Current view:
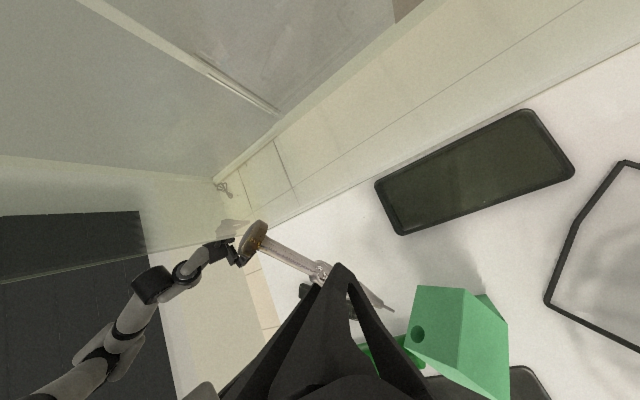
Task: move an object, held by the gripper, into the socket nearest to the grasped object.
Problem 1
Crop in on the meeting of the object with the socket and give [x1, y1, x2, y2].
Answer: [330, 260, 440, 370]
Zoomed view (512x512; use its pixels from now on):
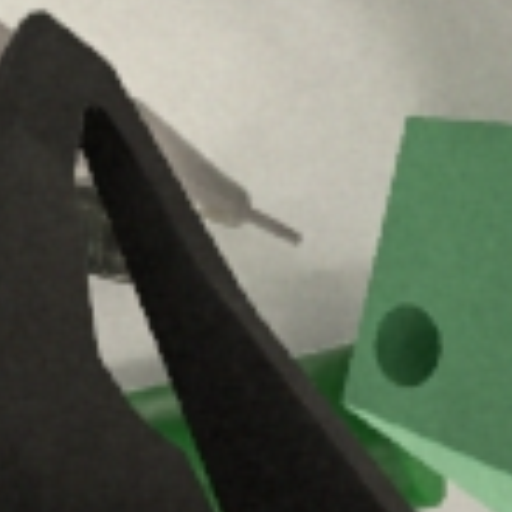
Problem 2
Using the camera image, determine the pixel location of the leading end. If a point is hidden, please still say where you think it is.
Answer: (295, 237)
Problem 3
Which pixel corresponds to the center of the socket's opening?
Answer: (406, 344)
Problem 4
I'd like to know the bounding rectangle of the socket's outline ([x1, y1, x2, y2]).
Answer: [374, 304, 440, 387]
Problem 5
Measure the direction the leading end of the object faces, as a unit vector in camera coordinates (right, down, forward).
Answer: [0.72, 0.54, 0.43]
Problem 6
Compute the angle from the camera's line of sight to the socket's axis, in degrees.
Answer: 42°
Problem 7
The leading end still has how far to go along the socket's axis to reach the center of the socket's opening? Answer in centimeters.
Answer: 2.9 cm
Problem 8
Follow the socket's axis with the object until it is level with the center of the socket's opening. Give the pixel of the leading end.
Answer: (415, 327)
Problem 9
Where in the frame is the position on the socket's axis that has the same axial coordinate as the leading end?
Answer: (286, 255)
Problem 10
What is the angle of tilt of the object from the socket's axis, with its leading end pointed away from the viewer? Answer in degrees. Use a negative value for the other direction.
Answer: 16
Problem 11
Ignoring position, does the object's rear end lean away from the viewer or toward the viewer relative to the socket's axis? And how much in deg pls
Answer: Toward, 16°
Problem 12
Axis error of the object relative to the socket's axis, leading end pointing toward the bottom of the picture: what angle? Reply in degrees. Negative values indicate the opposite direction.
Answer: -6
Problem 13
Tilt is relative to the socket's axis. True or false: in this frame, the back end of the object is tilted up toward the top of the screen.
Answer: False
